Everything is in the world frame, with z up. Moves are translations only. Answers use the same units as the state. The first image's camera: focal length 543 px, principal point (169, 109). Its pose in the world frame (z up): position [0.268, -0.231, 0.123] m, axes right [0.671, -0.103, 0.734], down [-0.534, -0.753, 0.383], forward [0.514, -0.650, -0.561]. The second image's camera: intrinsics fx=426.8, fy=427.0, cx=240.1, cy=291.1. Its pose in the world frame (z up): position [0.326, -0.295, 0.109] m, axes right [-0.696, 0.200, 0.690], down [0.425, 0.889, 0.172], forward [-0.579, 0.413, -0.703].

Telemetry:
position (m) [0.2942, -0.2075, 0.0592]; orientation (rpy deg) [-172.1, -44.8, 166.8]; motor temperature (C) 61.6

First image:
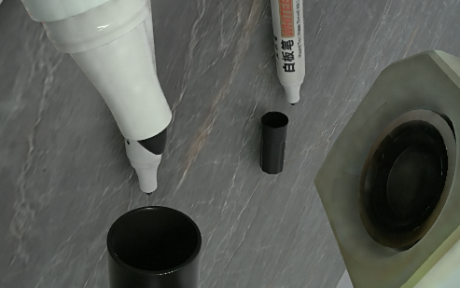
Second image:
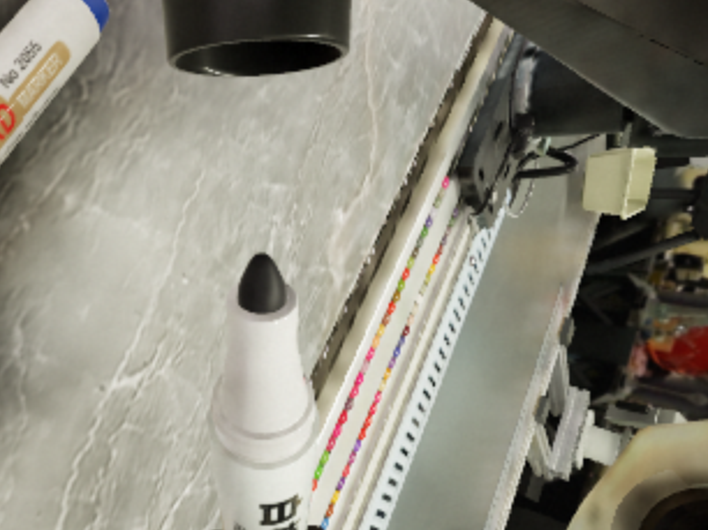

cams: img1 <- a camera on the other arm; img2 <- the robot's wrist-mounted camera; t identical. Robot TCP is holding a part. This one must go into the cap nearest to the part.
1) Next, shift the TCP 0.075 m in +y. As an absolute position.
[0.2942, -0.1325, 0.0592]
